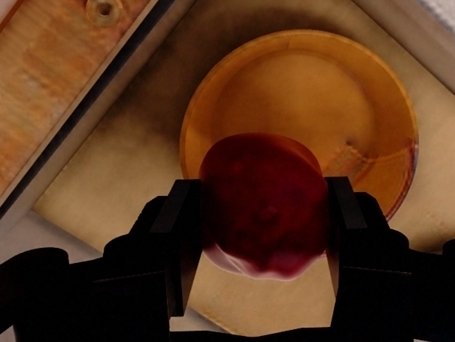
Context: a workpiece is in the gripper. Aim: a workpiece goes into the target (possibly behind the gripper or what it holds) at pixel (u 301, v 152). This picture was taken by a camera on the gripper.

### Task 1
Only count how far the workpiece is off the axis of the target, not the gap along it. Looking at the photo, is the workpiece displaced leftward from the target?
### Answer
Yes
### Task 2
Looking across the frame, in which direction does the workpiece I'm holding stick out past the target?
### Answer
To the left.
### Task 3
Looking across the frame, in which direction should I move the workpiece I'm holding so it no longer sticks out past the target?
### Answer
To the right.
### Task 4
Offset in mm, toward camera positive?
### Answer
-6.8 mm
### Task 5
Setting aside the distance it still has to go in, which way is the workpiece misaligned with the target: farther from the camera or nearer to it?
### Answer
Farther
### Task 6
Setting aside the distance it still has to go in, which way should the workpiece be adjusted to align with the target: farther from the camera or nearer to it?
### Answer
Nearer
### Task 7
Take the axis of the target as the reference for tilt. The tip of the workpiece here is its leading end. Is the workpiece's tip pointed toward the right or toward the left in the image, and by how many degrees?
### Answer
Toward the left, 5°
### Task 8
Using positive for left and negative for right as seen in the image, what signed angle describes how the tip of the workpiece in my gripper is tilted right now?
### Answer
5°
